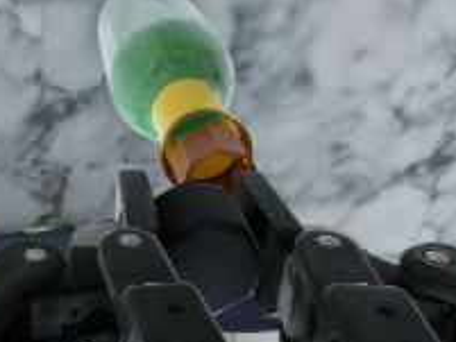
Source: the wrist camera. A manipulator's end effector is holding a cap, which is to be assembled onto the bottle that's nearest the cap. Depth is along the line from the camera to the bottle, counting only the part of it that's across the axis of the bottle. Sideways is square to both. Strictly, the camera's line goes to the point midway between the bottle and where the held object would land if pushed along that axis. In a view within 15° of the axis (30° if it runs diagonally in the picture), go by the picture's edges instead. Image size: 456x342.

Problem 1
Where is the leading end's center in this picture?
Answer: (190, 224)
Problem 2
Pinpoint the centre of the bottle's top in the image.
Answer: (221, 185)
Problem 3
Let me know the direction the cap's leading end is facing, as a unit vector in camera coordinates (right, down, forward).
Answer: [-0.02, -0.44, 0.90]
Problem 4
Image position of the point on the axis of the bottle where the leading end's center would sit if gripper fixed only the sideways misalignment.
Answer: (232, 208)
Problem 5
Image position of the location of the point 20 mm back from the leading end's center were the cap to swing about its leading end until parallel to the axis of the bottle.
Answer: (205, 270)
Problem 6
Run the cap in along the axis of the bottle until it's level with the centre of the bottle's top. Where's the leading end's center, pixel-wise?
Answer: (182, 200)
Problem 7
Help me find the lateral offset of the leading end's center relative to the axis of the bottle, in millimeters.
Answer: 11 mm
